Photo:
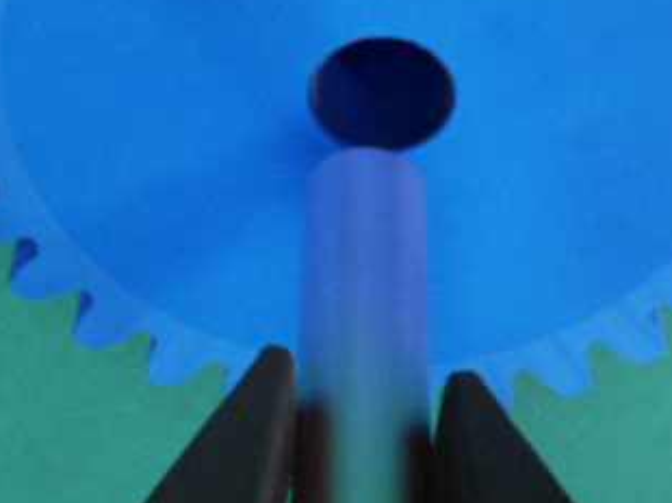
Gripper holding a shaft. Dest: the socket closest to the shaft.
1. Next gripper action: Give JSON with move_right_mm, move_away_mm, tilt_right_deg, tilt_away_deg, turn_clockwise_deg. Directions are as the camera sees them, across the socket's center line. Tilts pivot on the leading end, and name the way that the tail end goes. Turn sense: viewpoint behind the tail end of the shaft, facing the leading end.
{"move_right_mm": 1.7, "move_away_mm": -6.4, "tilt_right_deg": 0, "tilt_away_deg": -4, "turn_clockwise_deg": 0}
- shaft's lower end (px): (364, 188)
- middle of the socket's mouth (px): (381, 96)
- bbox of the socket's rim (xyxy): [312, 40, 450, 151]
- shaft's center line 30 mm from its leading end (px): (362, 426)
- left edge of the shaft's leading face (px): (303, 188)
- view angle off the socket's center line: 36.8°
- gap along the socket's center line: 6.8 mm
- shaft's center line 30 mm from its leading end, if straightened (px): (361, 408)
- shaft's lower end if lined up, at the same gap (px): (381, 138)
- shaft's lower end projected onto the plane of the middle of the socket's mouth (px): (364, 146)
